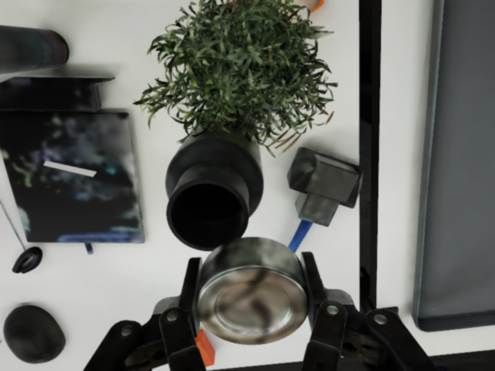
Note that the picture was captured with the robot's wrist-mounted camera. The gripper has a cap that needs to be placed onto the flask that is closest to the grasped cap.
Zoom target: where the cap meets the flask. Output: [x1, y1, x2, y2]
[160, 131, 400, 371]
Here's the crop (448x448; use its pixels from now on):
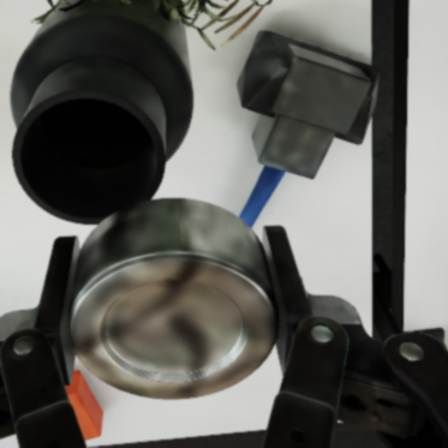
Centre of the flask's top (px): [89, 161]
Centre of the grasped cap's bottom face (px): [171, 272]
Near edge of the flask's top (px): [92, 89]
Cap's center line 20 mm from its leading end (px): [173, 326]
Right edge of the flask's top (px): [166, 167]
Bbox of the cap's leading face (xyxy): [76, 196, 267, 338]
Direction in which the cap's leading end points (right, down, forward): [-0.01, -0.48, 0.88]
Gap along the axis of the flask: 23.8 mm
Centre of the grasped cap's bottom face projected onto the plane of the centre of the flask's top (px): [170, 226]
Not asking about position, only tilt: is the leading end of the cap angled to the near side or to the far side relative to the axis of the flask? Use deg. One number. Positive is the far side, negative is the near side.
-5
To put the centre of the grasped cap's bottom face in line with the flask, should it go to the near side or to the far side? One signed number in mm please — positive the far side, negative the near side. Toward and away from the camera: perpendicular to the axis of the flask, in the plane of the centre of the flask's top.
-22.5
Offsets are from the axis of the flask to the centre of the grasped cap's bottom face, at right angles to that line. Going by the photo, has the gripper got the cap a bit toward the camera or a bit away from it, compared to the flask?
A bit away from the camera, 22.5 mm.
